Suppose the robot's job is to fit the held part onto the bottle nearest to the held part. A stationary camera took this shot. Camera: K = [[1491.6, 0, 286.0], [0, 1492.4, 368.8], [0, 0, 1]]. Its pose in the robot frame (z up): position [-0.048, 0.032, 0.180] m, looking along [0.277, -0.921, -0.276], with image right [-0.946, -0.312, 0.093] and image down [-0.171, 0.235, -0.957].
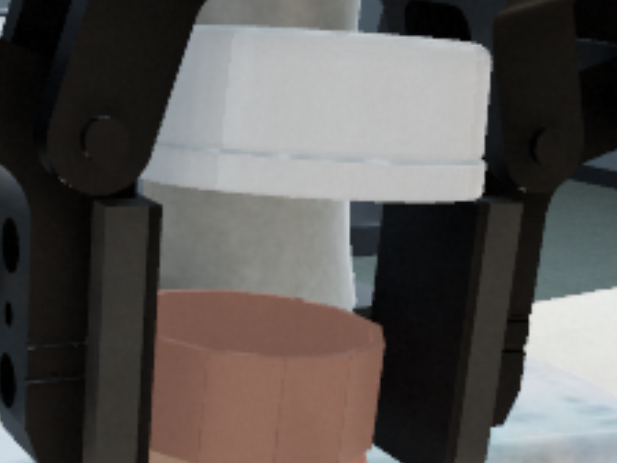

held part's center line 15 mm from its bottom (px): (316, 56)
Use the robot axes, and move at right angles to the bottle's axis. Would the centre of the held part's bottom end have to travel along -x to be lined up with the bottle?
no
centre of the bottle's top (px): (250, 319)
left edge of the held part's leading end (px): (136, 175)
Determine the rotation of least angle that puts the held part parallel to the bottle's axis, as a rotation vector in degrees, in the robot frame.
[-4, -3, 0]
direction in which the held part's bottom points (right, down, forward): [-0.06, 0.98, 0.19]
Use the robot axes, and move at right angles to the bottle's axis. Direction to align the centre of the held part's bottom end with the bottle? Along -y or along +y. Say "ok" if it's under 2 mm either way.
-y
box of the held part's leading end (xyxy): [136, 170, 480, 202]
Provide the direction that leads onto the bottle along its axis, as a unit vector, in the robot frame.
[0.00, 0.00, -1.00]
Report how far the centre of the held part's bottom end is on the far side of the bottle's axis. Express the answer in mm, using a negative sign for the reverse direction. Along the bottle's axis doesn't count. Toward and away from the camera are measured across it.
-10.0
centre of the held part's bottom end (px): (308, 185)
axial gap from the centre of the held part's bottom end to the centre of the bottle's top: 19.5 mm
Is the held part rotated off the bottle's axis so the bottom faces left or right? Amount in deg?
right, 2°
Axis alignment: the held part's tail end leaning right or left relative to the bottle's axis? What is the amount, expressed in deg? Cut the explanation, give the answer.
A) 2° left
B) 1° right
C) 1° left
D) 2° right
A
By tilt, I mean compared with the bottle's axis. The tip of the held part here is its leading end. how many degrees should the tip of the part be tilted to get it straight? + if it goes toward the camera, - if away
-5°
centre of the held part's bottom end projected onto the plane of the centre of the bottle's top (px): (293, 343)
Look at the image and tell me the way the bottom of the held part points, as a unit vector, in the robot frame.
[-0.06, 0.07, -1.00]
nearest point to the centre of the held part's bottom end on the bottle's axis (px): (264, 168)
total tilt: 5°
